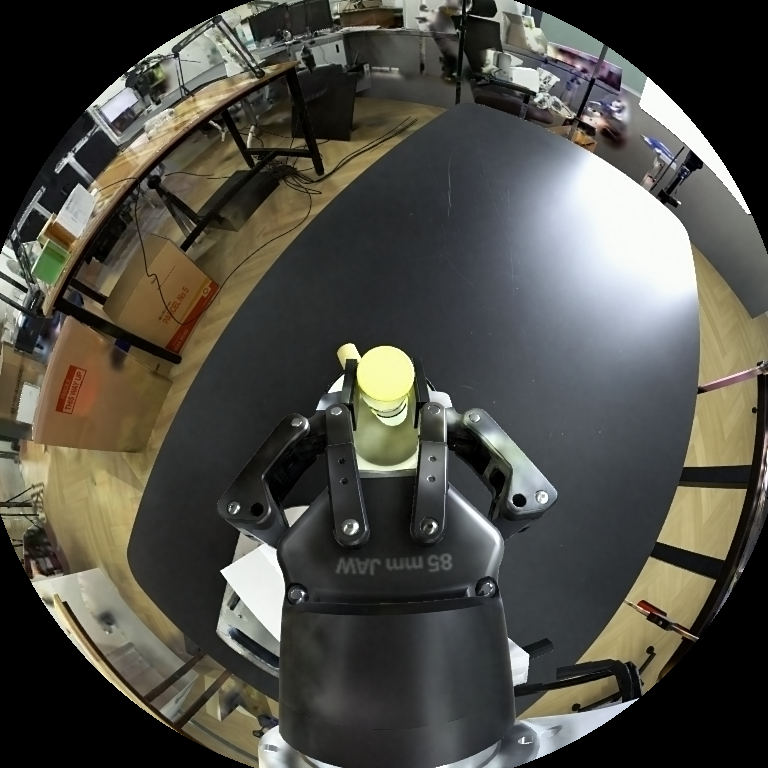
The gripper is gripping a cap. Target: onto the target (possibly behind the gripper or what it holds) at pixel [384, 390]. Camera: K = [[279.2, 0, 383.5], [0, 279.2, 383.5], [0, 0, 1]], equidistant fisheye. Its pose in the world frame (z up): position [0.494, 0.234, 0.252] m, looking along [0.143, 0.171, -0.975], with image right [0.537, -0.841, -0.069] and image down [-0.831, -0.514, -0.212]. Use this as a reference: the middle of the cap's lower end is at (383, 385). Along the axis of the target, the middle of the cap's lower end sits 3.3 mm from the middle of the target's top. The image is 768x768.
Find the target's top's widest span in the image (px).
40
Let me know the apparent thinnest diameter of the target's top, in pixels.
38
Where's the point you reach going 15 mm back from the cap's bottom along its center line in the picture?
(384, 379)
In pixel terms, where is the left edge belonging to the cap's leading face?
(359, 385)
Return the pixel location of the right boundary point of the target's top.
(404, 390)
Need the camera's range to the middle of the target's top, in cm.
17.5 cm
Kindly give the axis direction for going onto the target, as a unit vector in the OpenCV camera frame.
[0.07, 0.21, 0.97]
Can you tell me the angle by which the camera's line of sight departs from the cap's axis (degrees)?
13
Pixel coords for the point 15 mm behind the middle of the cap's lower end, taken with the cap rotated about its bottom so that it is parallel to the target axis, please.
(381, 380)
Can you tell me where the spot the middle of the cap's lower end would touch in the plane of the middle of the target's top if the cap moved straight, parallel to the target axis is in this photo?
(384, 386)
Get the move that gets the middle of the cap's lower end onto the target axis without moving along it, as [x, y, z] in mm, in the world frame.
[-2.0, -1.7, 0.0]
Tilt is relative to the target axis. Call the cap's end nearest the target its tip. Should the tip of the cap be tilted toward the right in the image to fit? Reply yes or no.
yes
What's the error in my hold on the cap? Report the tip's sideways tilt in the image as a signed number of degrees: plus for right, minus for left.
-6°
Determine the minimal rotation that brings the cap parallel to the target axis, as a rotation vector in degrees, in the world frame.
[-4, -4, 0]
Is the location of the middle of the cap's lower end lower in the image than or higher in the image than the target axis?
higher
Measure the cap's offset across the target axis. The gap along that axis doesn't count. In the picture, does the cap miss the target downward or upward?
It misses upward in the picture.
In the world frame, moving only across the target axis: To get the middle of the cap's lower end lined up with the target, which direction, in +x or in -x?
-x
